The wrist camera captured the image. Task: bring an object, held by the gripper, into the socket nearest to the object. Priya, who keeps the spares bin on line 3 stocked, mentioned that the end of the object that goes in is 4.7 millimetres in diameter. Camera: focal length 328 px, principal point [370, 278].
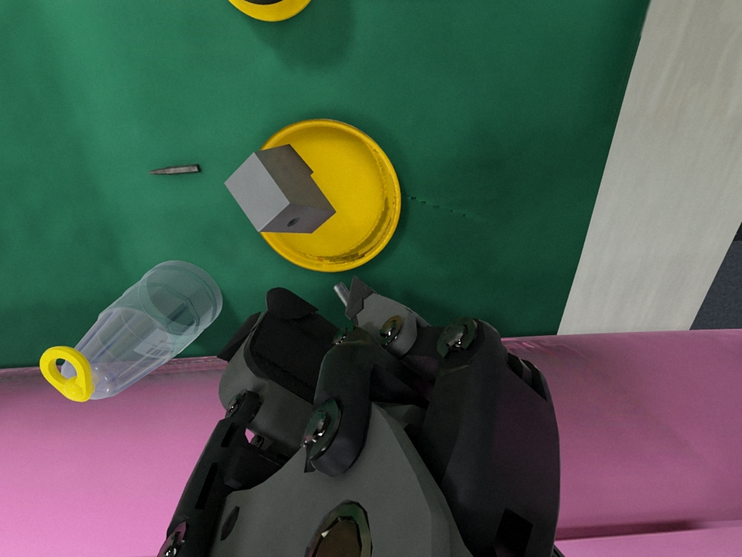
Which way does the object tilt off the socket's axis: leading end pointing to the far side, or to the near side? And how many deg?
Near side, 1°
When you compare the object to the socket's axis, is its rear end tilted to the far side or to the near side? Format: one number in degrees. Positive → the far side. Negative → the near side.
1
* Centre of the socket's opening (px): [293, 222]
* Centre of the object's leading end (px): [337, 284]
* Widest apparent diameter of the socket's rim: 15 px
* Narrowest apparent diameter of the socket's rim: 5 px
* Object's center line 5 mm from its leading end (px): [344, 294]
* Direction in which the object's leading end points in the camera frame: [-0.58, -0.81, 0.06]
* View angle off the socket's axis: 71°
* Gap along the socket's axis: 33 mm
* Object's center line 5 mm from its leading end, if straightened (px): [344, 294]
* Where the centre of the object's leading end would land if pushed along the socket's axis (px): [292, 221]
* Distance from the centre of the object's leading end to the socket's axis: 2 mm
